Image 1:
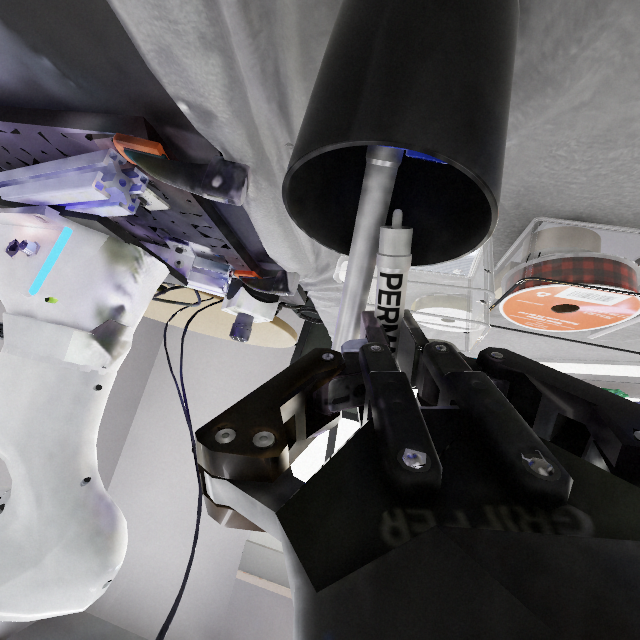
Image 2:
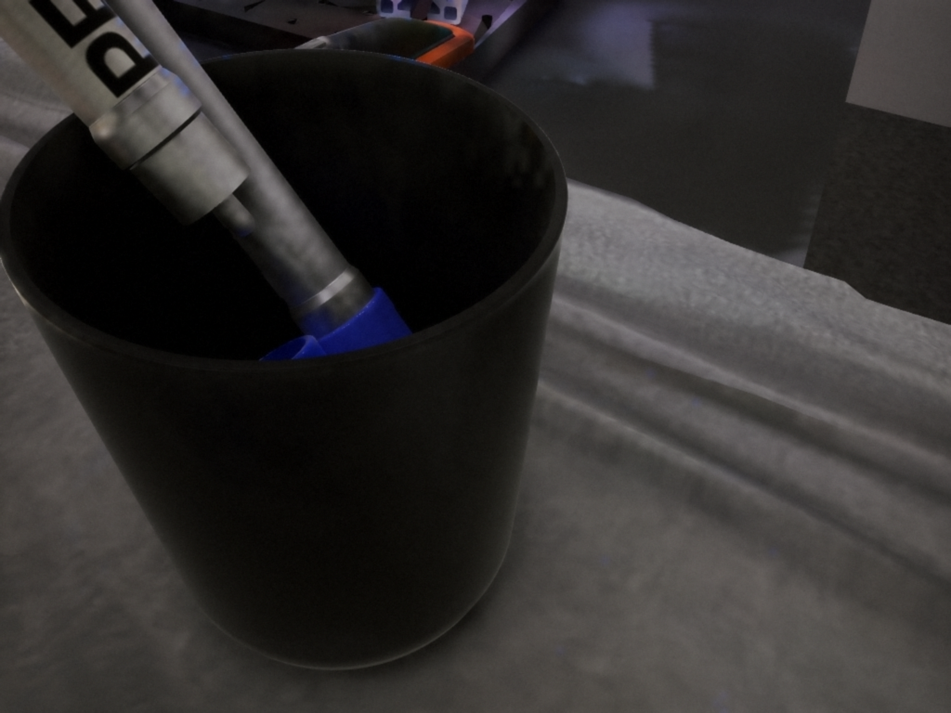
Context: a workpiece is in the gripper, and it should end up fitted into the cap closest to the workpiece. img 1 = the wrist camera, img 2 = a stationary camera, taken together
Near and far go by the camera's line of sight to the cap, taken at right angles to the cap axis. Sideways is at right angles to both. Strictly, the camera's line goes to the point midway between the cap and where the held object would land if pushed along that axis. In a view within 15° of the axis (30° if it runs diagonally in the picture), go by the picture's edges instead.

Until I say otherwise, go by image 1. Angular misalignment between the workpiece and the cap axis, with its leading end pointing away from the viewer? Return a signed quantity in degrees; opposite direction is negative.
2

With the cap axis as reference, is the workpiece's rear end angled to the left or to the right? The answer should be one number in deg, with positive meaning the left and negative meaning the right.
-11

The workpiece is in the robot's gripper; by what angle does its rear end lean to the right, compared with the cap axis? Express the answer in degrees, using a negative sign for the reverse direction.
11

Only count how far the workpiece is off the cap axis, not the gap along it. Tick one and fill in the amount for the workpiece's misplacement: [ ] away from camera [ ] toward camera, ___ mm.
Toward camera, 10.0 mm
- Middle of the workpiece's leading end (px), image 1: (398, 208)
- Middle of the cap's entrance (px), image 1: (426, 159)
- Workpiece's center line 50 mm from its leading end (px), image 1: (388, 319)
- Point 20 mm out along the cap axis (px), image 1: (411, 208)
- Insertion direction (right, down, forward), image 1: [0.18, -0.88, -0.44]
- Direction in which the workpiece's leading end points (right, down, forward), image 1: [0.01, -0.93, -0.37]
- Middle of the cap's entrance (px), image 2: (269, 364)
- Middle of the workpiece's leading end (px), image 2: (250, 233)
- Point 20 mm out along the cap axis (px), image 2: (197, 267)
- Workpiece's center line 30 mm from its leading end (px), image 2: (102, 72)
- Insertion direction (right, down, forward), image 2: [0.50, 0.80, 0.34]
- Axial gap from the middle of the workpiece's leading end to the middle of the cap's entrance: 20.3 mm
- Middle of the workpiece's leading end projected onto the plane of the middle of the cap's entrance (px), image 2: (322, 335)
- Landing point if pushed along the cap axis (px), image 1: (412, 156)
